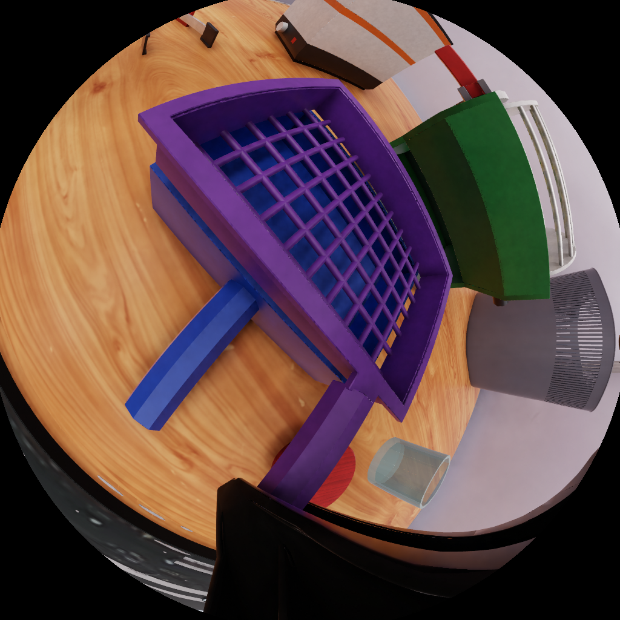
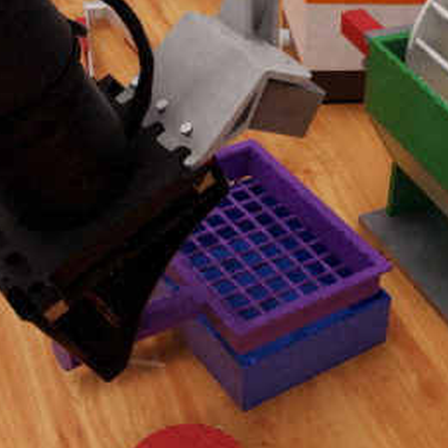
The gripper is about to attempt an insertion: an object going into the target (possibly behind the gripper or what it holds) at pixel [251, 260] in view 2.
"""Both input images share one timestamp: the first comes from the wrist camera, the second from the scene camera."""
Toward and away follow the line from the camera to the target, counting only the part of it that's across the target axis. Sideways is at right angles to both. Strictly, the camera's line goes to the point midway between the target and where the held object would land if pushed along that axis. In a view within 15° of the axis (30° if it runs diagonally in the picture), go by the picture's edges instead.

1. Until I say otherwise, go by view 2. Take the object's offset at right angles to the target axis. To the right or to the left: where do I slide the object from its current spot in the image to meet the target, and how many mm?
To the right, 3 mm
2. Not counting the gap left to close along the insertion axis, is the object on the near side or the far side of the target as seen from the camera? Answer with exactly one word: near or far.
near
